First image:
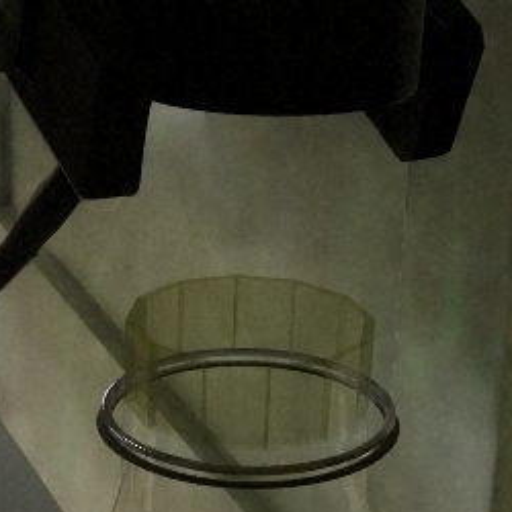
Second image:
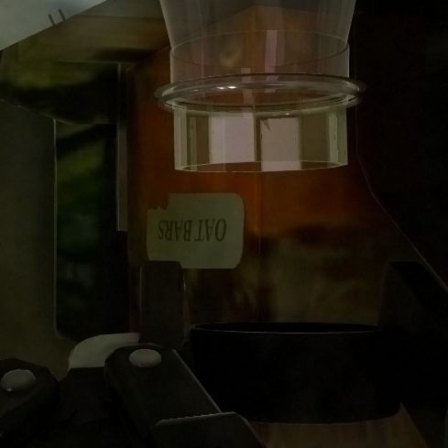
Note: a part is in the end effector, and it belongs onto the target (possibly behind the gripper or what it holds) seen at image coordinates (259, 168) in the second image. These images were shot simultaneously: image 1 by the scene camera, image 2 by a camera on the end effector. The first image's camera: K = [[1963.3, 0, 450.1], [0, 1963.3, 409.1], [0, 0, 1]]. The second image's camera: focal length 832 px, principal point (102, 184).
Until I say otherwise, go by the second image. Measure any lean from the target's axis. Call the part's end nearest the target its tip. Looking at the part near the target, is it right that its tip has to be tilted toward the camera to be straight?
Yes

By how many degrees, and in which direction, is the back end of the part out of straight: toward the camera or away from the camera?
3°, toward the camera

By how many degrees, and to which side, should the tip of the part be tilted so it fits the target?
2° to the right

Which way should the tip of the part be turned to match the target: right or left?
Right

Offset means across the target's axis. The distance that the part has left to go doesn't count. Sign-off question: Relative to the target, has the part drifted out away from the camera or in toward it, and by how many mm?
In toward the camera, 3.9 mm

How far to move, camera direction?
3.9 mm away from the camera.

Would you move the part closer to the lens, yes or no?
No

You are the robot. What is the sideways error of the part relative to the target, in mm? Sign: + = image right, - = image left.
+4.9 mm

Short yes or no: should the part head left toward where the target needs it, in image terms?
Yes

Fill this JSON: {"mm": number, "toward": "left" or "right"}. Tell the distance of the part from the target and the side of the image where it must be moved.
{"mm": 4.9, "toward": "left"}
